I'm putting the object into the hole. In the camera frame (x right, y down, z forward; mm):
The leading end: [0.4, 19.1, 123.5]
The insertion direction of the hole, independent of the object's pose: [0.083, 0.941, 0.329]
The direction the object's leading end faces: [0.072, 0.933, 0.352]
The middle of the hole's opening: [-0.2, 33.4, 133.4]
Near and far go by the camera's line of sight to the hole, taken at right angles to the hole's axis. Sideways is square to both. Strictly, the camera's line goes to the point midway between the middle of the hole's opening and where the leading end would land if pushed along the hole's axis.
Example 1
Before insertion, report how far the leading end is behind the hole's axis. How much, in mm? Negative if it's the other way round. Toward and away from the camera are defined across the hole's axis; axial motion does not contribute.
-5
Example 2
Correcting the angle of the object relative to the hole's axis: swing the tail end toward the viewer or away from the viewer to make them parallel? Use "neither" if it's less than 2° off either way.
neither
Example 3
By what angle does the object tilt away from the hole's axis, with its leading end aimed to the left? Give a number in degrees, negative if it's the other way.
1
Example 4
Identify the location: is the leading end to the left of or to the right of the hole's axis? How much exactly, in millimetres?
Right, 2 mm
